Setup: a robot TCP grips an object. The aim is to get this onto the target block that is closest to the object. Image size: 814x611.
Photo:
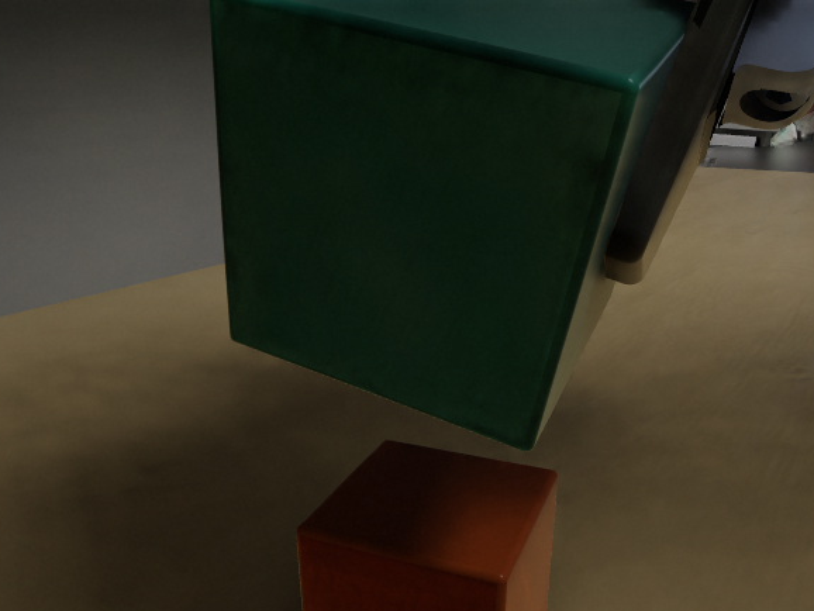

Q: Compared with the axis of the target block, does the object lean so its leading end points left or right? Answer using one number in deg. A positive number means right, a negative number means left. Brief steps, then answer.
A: Leading end at (434, 320)
30 mm back along its center line: (459, 147)
If it were straight, that would be at (434, 134)
The difference has a component of 23.9 px right
At about 6.65 px/mm, that's 23.9 / 6.65 = 3.6 mm
Its top leans asin(3.6 / 30) = 7° that way, so its leading end points left
=> -7

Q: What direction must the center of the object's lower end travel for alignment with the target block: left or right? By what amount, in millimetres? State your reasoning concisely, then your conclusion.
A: Leading end at (434, 320), target block at (434, 495)
Gap along the axis ≈ 34.5 mm
Pushed straight on, it lands at (435, 494)
Its miss has a component of 0.6 px right
Scale that way ≈ 5.27 px/mm
Offset = 0.6 / 5.27 = 0.1 mm
=> Left, 0.1 mm

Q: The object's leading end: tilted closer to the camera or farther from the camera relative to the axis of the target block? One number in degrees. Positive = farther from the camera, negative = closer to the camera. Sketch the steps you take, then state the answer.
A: If it were straight, the object would be seen about 73° from end-on
It's seen about 58° from end-on
Its top leans 73 - 58 = 15° closer to the camera, so its leading end points farther from the camera
=> 15

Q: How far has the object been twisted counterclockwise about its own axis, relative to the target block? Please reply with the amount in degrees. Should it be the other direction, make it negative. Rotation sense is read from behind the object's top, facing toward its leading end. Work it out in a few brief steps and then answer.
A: Across its leading end, its midline runs from (307, 277) to (576, 368)
Matched to the target block, that would run from (306, 278) to (577, 366)
So it's rolled about 1° clockwise
=> -1

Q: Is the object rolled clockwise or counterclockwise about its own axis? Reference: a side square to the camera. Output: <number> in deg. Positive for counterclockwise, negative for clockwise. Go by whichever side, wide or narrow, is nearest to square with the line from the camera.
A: -20
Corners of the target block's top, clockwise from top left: (289, 527), (384, 436), (562, 468), (505, 579)
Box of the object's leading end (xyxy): [225, 227, 611, 458]
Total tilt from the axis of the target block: 17°
